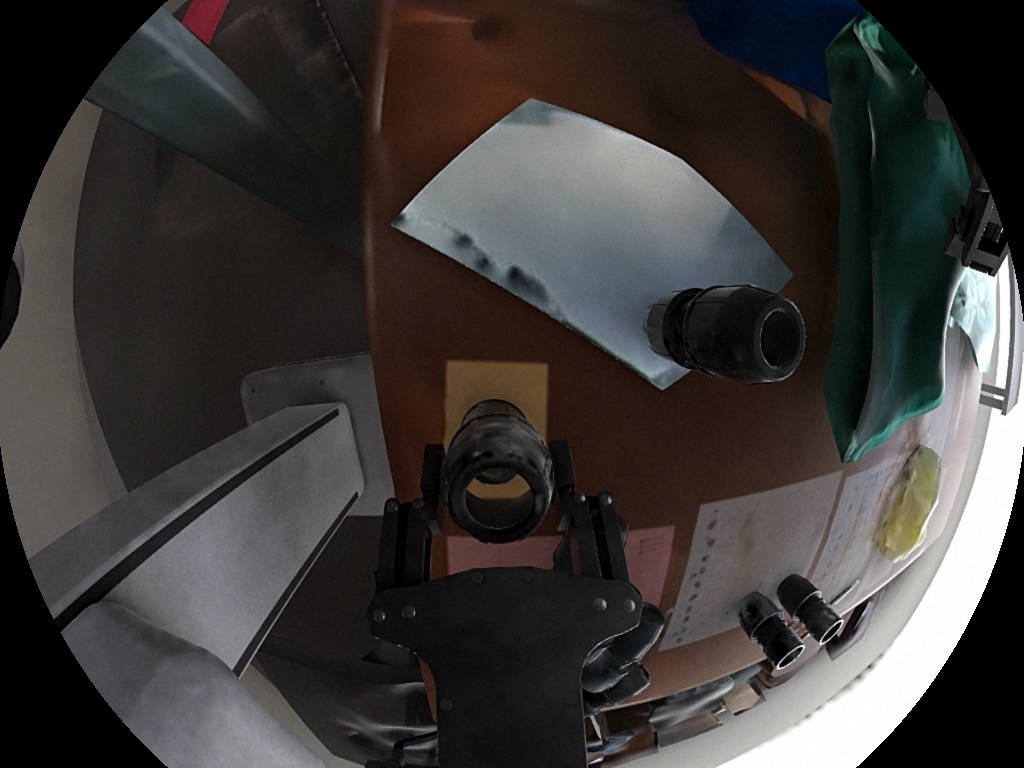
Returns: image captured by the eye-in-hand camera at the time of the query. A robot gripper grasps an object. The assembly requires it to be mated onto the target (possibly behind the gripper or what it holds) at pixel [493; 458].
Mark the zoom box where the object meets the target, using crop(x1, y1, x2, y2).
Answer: crop(340, 390, 590, 640)
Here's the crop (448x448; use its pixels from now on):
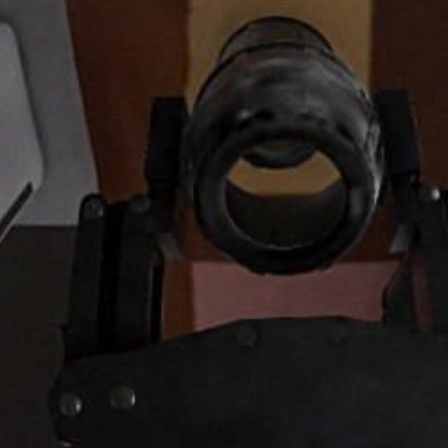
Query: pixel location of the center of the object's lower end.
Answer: x=282, y=129
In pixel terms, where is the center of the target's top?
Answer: x=275, y=122
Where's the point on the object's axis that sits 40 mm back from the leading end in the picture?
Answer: x=284, y=189
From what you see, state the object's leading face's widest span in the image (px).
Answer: 182 px
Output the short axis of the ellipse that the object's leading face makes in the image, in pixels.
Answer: 171 px
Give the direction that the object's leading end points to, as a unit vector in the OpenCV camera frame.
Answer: [-0.04, -0.08, 1.00]
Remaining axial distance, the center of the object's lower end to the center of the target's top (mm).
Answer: 32.7 mm
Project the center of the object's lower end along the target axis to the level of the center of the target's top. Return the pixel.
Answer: x=283, y=86
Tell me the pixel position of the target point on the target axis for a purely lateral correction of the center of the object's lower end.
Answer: x=274, y=170
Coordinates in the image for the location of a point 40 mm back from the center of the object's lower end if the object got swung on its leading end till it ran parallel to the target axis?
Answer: x=282, y=208
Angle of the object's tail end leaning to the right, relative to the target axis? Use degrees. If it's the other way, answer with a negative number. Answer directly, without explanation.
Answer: 0.3
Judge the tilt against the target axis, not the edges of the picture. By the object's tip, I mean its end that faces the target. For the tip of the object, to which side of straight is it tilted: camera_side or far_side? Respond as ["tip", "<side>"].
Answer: ["tip", "far_side"]
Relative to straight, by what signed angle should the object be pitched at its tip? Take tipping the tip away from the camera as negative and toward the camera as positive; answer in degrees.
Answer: +6.2°
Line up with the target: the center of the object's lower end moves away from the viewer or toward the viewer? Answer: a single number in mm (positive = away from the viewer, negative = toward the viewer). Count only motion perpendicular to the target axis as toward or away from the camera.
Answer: 12.1
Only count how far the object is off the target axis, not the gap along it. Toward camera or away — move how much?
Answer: 12.1 mm away from the camera.
